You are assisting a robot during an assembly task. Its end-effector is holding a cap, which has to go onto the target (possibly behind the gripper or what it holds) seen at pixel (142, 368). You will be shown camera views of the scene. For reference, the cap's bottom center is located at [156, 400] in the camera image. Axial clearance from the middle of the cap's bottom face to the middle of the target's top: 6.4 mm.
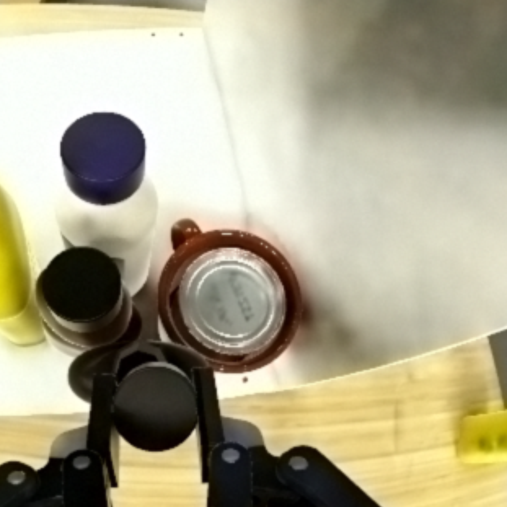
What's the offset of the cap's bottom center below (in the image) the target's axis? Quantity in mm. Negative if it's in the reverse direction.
13
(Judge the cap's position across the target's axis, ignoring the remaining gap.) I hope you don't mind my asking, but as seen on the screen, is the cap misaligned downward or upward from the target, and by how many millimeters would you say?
Downward, 13 mm
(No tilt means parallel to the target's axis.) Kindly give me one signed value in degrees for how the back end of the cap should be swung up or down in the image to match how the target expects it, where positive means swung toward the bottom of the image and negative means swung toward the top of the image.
-9°
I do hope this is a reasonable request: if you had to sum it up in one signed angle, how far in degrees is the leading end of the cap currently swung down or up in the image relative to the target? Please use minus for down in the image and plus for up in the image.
+9°
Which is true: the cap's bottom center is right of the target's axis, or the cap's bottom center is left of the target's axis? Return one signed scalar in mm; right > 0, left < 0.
5
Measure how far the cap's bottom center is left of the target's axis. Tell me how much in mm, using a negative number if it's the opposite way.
-5
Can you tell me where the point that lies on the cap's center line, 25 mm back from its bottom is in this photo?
[155, 408]
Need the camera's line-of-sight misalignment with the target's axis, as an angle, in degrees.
7 degrees
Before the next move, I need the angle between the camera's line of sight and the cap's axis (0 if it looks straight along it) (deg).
6 degrees
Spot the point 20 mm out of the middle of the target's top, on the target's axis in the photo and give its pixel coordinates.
[144, 362]
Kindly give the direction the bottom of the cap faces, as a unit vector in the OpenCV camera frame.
[0.02, 0.29, 0.96]
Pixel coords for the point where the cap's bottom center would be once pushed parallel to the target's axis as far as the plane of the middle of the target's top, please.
[155, 400]
